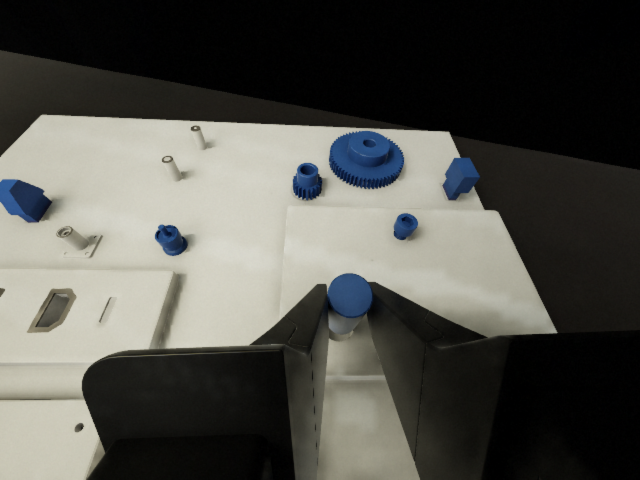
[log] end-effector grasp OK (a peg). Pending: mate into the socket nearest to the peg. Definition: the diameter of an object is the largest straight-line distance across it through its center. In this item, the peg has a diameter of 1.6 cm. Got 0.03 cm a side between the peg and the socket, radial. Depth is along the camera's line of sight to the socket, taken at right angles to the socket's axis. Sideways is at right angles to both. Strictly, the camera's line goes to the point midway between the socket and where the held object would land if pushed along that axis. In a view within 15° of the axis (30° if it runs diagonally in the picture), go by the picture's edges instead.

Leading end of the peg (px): (341, 318)
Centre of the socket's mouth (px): (338, 324)
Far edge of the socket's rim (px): (343, 309)
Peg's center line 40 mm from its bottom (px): (348, 300)
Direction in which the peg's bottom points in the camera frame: [0.01, 0.44, 0.90]
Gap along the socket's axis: 0.35 cm
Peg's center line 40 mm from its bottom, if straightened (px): (353, 287)
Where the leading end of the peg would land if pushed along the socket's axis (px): (340, 320)

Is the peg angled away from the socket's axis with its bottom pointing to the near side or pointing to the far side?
Far side

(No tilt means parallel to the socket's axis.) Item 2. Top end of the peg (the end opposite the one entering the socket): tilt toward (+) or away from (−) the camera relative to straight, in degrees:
8°

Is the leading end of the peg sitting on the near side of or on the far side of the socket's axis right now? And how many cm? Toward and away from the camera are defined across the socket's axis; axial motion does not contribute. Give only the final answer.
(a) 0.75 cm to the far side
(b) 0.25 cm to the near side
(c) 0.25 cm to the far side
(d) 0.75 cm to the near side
c

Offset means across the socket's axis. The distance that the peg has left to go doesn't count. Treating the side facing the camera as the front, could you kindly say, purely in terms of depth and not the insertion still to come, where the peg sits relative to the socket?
Behind it

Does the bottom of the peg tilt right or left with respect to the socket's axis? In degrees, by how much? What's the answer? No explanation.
0°
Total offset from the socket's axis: 0.25 cm
